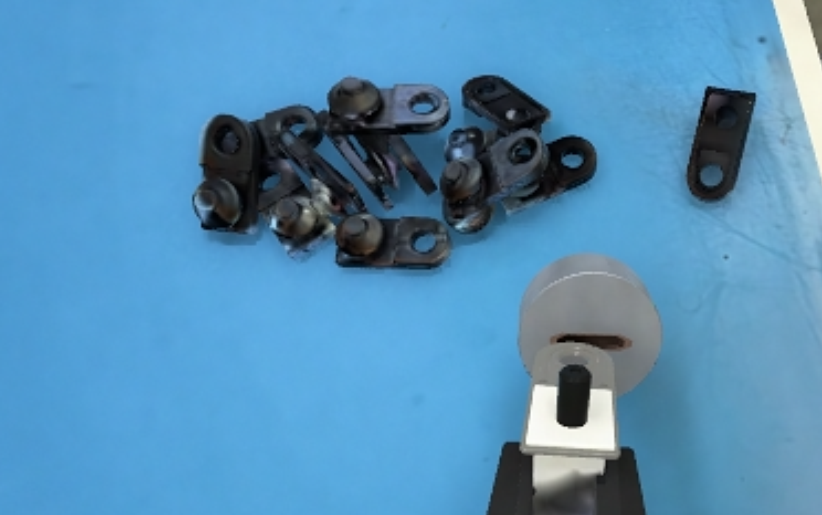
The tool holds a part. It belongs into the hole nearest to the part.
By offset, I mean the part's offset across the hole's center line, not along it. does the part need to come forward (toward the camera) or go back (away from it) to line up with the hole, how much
back, 12 mm

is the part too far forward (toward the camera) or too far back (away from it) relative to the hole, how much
too far forward, 12 mm

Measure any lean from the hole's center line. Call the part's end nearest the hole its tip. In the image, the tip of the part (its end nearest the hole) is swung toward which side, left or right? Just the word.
right

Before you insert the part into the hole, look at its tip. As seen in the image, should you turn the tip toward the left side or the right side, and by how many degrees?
The left side, 5 degrees

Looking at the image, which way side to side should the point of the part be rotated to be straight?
Left

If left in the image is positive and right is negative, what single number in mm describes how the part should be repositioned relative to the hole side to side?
-4 mm

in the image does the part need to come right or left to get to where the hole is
right

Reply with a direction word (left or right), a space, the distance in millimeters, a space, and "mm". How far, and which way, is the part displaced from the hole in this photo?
left 4 mm
